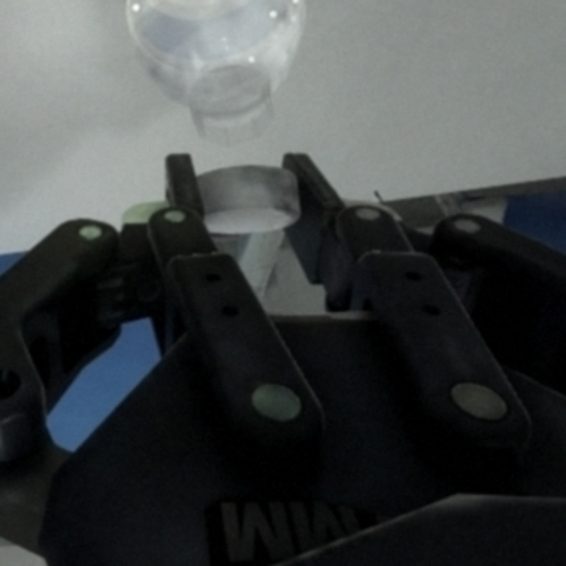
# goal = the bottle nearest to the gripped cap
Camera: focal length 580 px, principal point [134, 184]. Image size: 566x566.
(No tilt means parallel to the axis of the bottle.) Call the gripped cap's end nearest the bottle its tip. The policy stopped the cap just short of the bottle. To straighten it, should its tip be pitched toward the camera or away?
Its tip should be pitched away from the camera.
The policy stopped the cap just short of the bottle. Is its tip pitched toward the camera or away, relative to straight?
Its tip is pitched toward the camera.
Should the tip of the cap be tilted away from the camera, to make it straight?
Yes
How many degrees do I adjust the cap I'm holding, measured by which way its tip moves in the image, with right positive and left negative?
-5°
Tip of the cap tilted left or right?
Right
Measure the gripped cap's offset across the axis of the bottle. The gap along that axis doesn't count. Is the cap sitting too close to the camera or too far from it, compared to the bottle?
Too far
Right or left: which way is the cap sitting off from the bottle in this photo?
left
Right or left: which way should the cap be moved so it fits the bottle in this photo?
right
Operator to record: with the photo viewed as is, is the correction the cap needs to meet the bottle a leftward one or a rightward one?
Rightward
